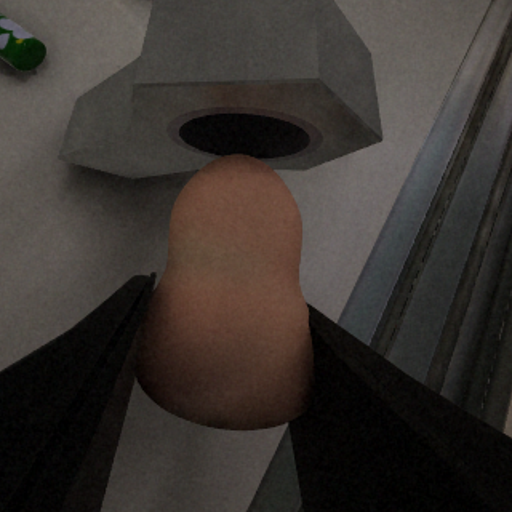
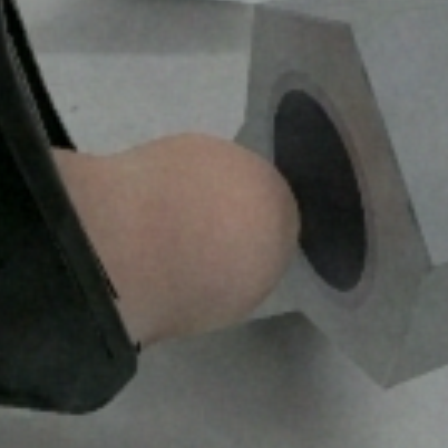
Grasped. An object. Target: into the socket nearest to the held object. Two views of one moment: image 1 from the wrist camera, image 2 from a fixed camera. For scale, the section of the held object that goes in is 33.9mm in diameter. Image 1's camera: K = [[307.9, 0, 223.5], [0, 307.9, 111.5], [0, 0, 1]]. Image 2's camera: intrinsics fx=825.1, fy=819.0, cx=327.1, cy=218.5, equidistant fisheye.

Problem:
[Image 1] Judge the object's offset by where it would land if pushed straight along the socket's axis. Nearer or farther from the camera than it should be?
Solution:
farther
